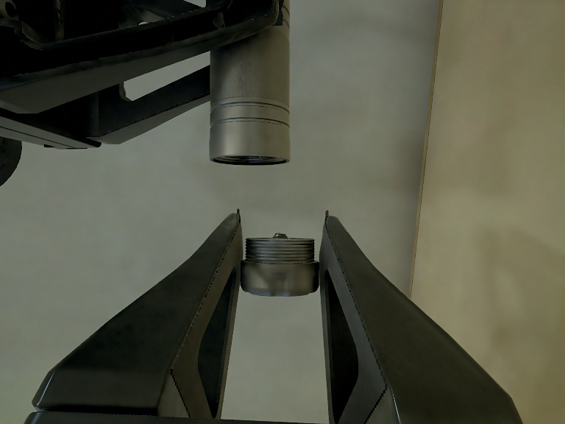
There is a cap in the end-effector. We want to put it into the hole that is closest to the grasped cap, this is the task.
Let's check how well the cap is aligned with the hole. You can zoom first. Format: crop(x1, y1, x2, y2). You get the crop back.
crop(200, 70, 430, 300)
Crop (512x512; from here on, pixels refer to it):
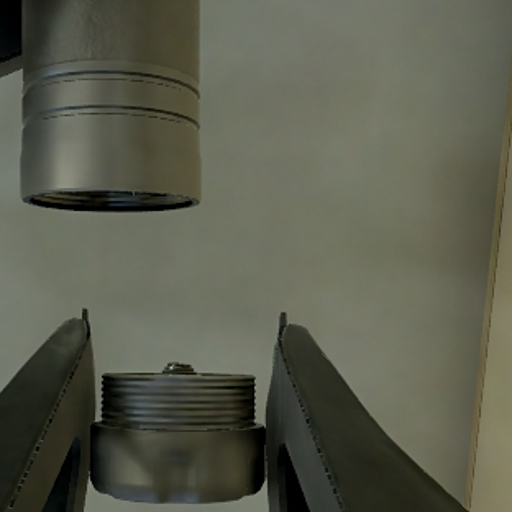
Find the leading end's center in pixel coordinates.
[178, 361]
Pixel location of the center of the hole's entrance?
[112, 202]
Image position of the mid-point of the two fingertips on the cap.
[182, 349]
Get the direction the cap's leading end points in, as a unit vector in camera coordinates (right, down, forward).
[0.01, -1.00, 0.06]
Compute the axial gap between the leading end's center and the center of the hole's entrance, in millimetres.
23.9
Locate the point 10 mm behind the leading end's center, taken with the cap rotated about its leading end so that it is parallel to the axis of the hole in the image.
[178, 426]
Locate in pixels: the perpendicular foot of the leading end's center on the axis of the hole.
[112, 363]
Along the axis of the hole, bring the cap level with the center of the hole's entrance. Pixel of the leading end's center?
[179, 205]
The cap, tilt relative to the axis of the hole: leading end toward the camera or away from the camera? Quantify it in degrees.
5° away
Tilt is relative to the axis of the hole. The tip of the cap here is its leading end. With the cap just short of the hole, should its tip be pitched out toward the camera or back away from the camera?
Out toward the camera
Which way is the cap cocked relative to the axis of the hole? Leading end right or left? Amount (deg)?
1° right
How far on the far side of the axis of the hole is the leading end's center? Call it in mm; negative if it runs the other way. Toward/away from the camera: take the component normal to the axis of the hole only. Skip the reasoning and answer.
3.0
